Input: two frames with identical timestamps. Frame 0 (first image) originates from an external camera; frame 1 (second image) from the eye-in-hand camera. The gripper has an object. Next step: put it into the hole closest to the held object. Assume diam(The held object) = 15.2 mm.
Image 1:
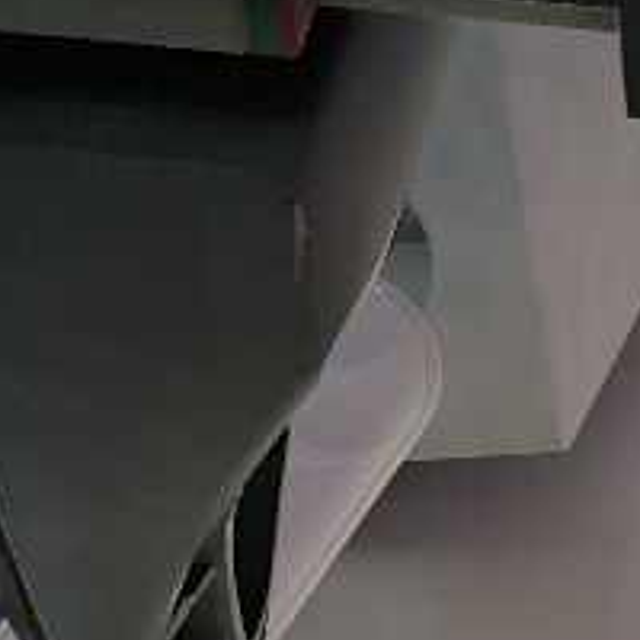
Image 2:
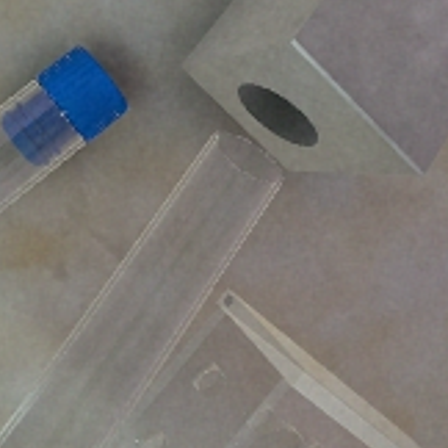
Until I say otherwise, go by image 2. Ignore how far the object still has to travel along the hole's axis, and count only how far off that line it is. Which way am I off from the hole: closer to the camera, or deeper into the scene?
Deeper into the scene.
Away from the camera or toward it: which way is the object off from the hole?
away
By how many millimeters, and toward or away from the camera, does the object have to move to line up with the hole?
5.8 mm toward the camera.
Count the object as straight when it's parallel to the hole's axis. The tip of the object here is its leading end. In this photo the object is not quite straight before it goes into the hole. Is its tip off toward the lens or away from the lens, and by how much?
Away from the lens, 3°
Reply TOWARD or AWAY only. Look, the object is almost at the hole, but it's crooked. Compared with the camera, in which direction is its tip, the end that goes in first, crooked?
AWAY
